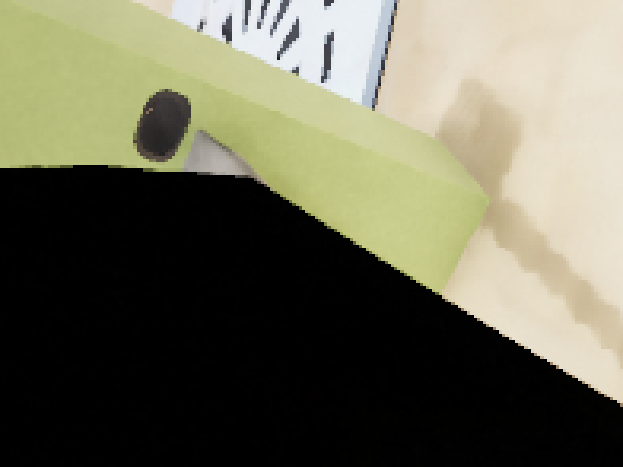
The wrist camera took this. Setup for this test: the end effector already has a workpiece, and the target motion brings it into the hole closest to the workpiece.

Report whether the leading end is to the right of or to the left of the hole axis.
right
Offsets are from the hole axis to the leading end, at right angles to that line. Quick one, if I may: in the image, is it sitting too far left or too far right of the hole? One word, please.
right
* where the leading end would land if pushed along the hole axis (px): [192, 149]
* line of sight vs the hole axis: 24 degrees
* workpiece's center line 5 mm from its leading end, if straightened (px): [200, 165]
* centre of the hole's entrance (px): [162, 126]
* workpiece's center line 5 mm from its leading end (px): [209, 165]
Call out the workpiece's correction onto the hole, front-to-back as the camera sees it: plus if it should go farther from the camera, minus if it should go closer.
-4.3 mm
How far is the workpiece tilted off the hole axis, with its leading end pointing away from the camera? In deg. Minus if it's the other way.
-5
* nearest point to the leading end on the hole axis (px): [163, 127]
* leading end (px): [192, 150]
